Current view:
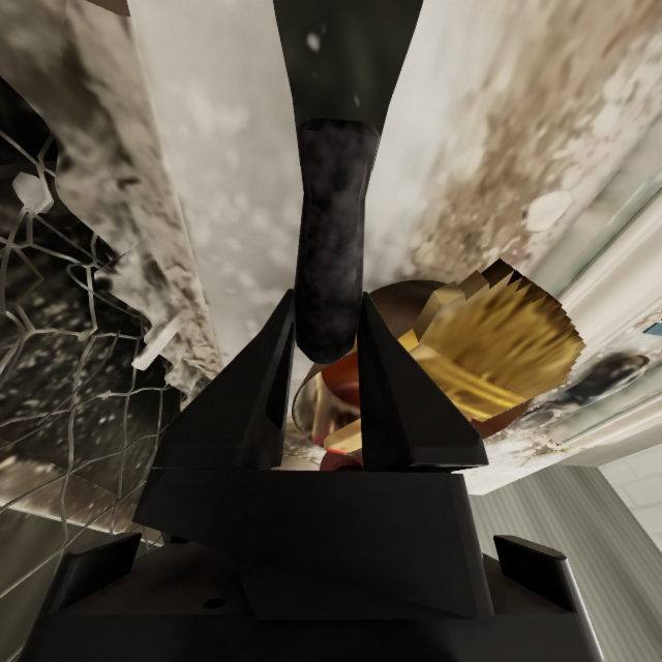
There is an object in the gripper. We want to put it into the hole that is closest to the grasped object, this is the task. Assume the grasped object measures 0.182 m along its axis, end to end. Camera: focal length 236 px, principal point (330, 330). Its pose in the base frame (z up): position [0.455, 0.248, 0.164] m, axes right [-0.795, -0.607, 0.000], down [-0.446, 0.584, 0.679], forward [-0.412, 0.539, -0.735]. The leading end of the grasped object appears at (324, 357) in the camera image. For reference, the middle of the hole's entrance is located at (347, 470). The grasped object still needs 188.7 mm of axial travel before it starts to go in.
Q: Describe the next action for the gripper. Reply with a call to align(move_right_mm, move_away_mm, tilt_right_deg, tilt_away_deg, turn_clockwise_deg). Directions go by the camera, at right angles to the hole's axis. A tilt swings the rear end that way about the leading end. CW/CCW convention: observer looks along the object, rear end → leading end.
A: align(11.5, -2.6, -7, -3, 0)
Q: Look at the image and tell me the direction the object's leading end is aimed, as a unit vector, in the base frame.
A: [-0.55, 0.83, 0.06]
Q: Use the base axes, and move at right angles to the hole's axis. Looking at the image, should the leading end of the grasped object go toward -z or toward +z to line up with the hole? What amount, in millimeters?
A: +z, 2.1 mm
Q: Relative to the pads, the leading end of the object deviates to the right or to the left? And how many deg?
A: left, 1 degree
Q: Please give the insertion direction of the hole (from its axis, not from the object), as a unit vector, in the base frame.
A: [-0.65, 0.76, 0.00]
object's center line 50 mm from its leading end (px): (330, 278)
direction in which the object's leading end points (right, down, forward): [-0.07, 0.77, 0.63]
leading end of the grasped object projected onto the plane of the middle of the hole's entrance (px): (337, 468)
